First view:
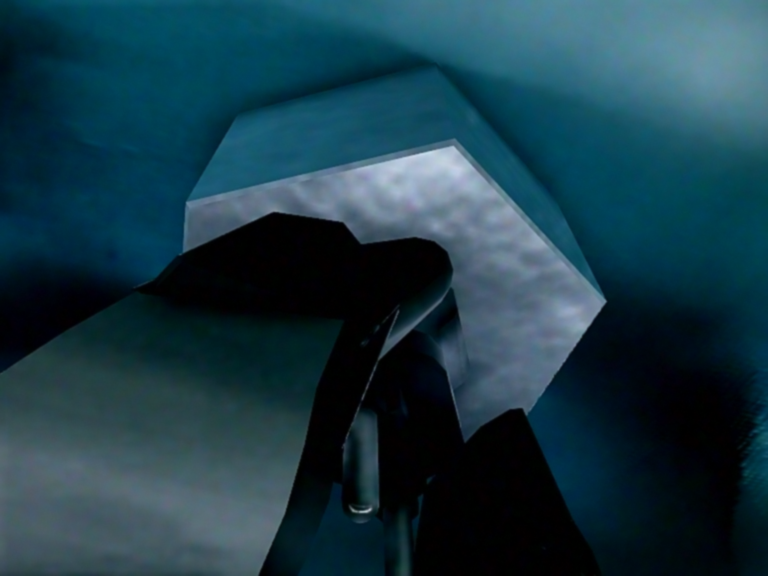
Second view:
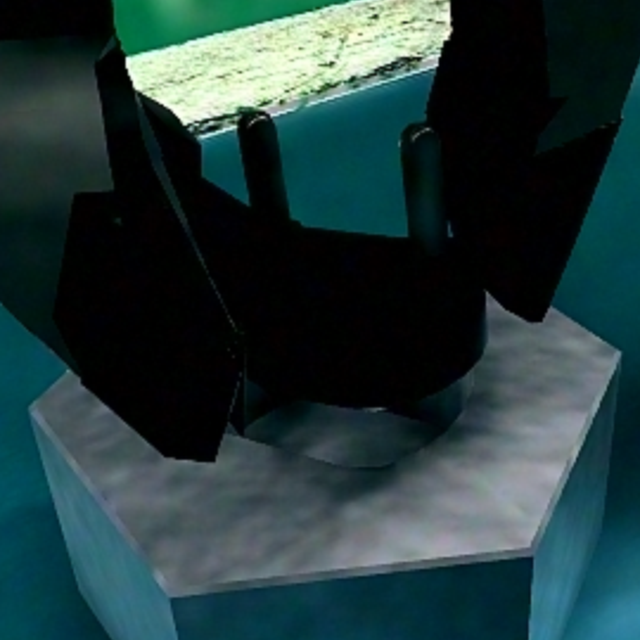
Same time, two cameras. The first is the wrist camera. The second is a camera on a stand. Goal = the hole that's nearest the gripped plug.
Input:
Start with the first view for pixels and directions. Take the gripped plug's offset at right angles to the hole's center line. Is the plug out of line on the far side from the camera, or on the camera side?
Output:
On the far side from the camera, 4.8 mm.
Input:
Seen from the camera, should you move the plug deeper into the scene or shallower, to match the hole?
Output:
Shallower
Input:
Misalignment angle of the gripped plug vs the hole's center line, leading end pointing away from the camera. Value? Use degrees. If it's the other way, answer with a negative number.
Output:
7
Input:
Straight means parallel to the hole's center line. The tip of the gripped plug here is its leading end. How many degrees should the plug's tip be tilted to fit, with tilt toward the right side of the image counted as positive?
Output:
2°
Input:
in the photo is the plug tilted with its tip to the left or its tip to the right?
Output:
left
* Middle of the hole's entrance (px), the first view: [377, 345]
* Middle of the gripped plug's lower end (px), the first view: [378, 395]
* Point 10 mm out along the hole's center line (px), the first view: [376, 394]
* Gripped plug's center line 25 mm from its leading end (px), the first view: [382, 544]
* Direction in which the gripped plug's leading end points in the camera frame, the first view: [-0.03, -0.53, 0.85]
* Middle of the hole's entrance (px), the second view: [334, 375]
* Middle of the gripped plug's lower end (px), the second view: [363, 347]
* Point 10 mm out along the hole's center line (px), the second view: [328, 308]
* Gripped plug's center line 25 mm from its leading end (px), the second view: [337, 144]
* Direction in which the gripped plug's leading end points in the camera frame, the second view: [0.07, 0.86, 0.50]
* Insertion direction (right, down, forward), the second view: [0.00, 0.82, 0.58]
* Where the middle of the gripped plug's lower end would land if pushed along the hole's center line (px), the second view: [366, 389]
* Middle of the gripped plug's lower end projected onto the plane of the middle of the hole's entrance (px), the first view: [378, 366]
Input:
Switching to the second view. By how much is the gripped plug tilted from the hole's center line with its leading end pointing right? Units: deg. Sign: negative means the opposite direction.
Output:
4
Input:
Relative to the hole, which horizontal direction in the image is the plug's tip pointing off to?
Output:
Right
